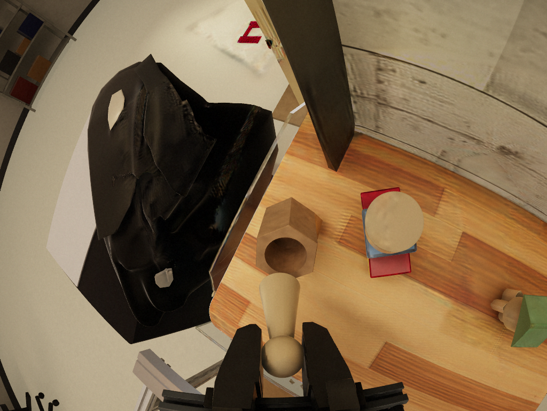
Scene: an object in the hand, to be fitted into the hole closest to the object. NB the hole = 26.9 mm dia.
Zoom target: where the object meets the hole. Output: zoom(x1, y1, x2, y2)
zoom(200, 220, 390, 410)
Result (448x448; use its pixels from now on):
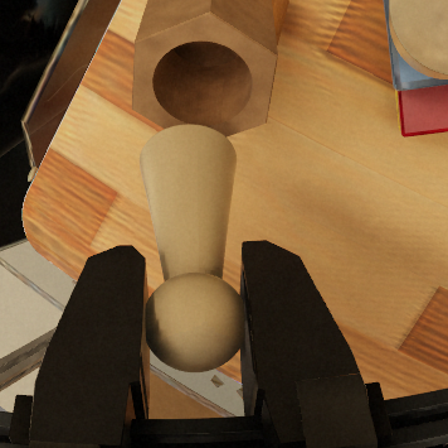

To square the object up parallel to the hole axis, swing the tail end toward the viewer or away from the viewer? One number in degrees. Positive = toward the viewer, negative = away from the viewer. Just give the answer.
+1

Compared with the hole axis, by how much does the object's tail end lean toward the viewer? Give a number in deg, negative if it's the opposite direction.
-1

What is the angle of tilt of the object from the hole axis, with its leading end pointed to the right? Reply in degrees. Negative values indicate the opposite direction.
-6

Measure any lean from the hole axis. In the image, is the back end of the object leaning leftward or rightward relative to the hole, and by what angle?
Rightward, 6°

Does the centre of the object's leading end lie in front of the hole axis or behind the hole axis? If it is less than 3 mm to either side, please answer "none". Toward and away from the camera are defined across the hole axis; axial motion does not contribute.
Behind

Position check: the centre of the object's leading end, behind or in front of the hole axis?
Behind
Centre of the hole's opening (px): [202, 85]
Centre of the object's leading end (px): [188, 161]
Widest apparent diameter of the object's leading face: 97 px
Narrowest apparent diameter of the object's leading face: 72 px
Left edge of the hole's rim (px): [152, 79]
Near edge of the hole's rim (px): [207, 41]
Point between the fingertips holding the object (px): [193, 275]
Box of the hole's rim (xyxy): [152, 41, 252, 125]
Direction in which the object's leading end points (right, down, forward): [-0.01, -0.39, 0.92]

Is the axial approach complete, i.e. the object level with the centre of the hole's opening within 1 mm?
No
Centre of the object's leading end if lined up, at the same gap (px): [198, 127]
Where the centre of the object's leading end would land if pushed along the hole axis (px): [193, 117]
